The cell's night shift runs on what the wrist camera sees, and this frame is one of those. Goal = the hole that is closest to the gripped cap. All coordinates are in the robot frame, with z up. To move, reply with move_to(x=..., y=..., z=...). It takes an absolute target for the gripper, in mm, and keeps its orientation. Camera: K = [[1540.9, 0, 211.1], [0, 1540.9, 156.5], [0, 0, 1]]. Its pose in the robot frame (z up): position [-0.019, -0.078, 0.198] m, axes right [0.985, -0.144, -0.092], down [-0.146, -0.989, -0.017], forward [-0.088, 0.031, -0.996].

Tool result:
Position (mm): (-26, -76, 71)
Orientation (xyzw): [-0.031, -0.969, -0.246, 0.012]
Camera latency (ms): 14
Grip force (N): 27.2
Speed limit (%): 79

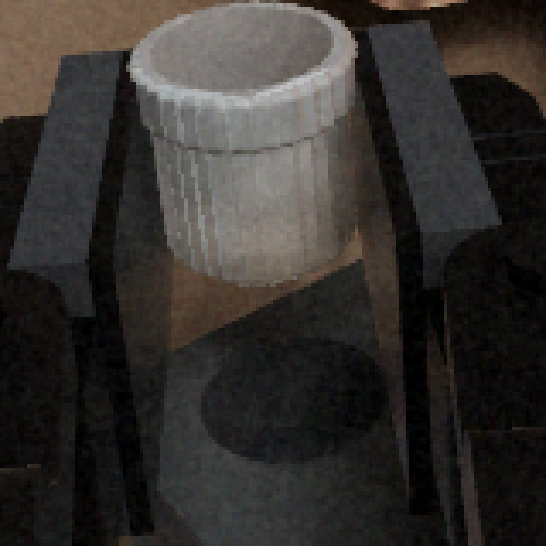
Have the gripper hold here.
move_to(x=-26, y=-76, z=71)
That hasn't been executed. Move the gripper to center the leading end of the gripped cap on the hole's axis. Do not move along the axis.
move_to(x=-26, y=-75, z=70)
